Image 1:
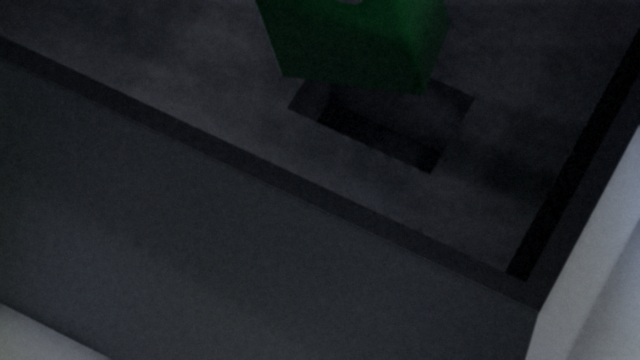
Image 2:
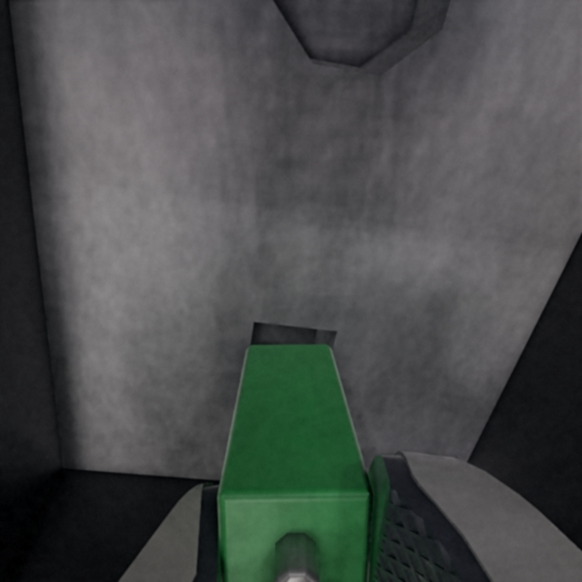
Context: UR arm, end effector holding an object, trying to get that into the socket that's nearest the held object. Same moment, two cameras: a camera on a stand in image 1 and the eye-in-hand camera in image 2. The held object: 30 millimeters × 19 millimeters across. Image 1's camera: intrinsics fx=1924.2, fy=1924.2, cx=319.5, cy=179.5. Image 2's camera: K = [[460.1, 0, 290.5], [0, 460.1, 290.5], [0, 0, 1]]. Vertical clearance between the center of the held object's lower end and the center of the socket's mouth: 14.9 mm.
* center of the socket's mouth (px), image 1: (381, 103)
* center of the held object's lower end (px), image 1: (366, 51)
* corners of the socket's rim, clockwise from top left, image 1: (334, 33), (476, 97), (430, 175), (285, 108)
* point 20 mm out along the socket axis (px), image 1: (388, 44)
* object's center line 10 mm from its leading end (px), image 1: (356, 18)
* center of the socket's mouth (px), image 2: (285, 376)
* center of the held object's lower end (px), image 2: (289, 403)
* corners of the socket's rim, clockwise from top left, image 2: (253, 321), (337, 331), (314, 424), (239, 417)
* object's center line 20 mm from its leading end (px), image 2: (290, 454)
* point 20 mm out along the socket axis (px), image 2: (287, 433)
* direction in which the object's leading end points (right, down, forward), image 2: [-0.02, -0.25, 0.97]
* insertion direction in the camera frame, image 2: [-0.03, -0.49, 0.87]
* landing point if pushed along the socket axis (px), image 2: (287, 363)
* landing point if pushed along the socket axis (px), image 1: (361, 95)
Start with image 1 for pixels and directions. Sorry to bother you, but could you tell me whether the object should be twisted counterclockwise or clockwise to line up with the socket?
Clockwise
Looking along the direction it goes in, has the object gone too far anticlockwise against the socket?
Yes
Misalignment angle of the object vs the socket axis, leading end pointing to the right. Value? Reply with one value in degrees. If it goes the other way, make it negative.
15
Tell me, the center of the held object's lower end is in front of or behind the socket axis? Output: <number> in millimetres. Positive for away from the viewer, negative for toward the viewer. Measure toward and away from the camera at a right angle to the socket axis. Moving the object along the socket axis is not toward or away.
1.4
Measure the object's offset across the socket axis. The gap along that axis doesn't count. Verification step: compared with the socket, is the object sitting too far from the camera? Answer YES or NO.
YES
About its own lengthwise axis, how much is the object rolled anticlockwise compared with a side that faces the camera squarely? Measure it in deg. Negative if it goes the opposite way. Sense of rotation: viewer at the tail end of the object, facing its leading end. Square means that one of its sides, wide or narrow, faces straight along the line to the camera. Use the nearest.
-31
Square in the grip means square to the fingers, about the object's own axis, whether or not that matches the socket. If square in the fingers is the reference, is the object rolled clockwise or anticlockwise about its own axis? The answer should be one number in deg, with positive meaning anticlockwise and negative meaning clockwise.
0
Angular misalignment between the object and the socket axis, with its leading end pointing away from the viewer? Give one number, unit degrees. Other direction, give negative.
-3
